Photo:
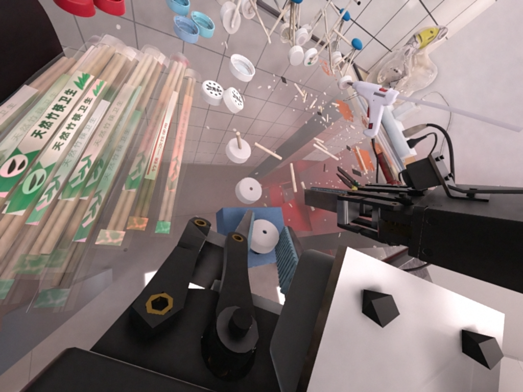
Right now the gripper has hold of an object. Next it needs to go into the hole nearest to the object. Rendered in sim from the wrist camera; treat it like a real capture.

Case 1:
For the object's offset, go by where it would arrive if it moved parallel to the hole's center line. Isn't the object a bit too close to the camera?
Yes

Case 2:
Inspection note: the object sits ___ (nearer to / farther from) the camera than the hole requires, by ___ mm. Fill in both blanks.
Nearer to, 2.5 mm

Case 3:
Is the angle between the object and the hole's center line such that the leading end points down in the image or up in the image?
Down

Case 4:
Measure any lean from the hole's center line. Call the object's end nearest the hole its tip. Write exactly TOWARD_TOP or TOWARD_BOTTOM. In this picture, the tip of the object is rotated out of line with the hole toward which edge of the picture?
TOWARD_BOTTOM
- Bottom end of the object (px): (260, 238)
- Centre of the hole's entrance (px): (258, 236)
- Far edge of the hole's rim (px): (272, 232)
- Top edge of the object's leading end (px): (254, 225)
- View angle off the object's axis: 38 degrees
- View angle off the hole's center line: 29 degrees
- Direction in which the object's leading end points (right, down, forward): [-0.36, 0.69, 0.63]
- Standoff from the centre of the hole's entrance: 6.6 mm
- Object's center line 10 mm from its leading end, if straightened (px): (265, 237)
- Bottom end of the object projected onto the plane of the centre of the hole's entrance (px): (257, 239)
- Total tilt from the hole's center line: 25 degrees
